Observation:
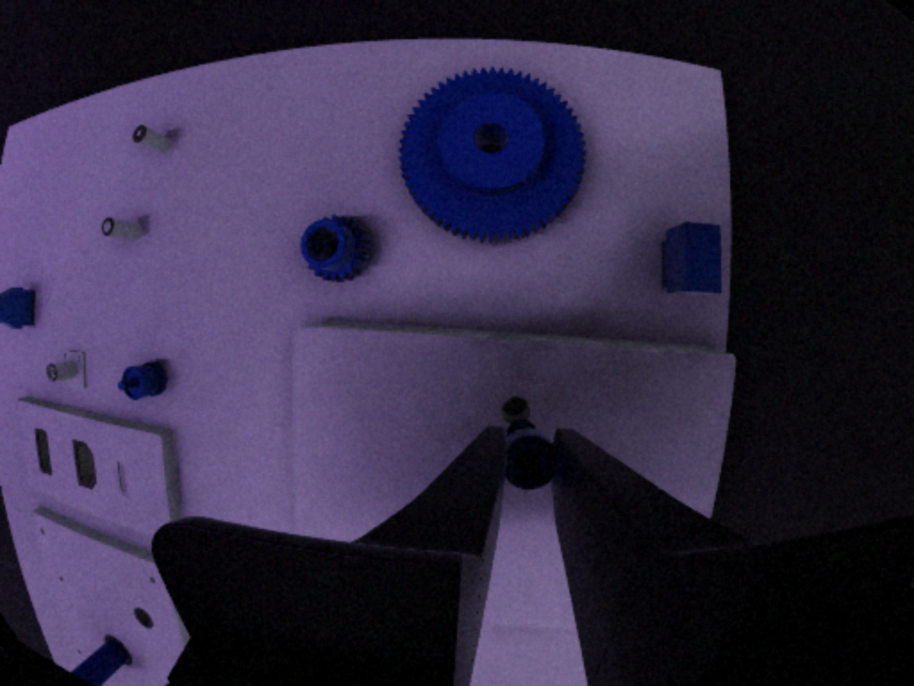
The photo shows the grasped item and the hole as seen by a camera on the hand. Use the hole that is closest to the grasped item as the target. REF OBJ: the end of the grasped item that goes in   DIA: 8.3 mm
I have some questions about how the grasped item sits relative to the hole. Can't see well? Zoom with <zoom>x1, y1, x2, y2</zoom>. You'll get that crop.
<zoom>440, 320, 620, 500</zoom>
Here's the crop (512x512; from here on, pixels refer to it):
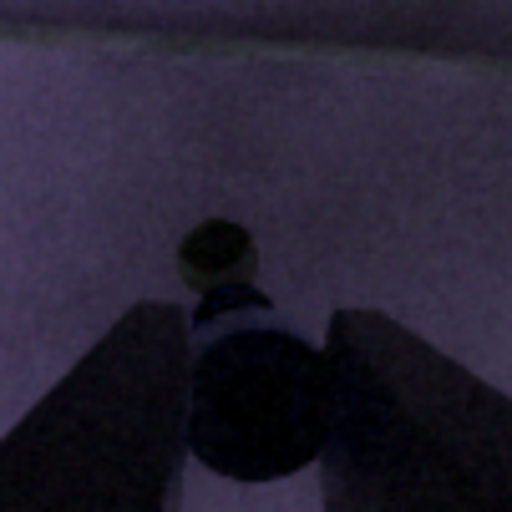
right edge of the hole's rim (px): (258, 259)
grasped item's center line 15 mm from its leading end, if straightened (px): (243, 364)
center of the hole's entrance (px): (217, 259)
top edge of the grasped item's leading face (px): (235, 280)
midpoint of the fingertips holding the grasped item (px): (235, 364)
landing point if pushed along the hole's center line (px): (225, 282)
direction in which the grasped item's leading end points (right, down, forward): [0.08, -0.06, 1.00]
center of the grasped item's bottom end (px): (234, 321)
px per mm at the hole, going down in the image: 8.8
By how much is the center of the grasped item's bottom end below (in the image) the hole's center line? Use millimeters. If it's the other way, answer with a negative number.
3
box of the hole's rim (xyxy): [177, 219, 257, 298]
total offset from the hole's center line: 3 mm
